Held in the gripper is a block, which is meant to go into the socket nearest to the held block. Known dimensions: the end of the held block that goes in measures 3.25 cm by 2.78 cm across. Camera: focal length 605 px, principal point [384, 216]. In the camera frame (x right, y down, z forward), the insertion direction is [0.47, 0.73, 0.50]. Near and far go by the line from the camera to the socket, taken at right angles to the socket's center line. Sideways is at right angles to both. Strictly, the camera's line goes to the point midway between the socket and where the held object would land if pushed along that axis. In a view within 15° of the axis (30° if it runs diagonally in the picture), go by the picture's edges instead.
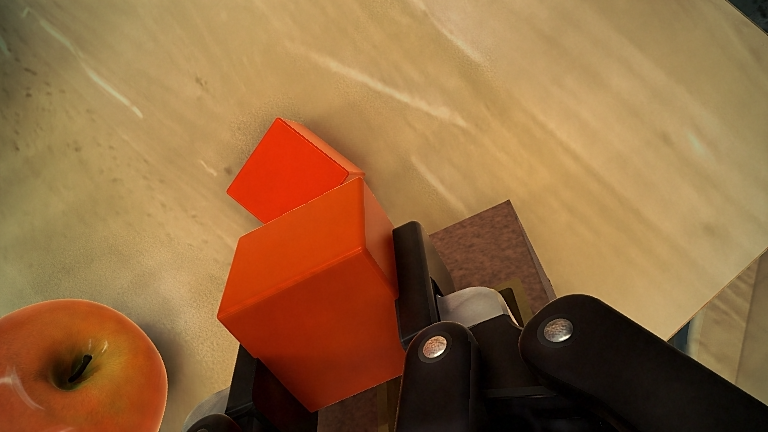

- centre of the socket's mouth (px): [454, 357]
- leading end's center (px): [371, 343]
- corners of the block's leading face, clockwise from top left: [314, 329], [428, 277], [442, 360], [307, 417]
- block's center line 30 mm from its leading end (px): [299, 250]

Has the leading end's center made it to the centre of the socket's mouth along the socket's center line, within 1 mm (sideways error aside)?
no
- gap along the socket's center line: 17.9 mm
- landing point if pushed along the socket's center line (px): [406, 389]
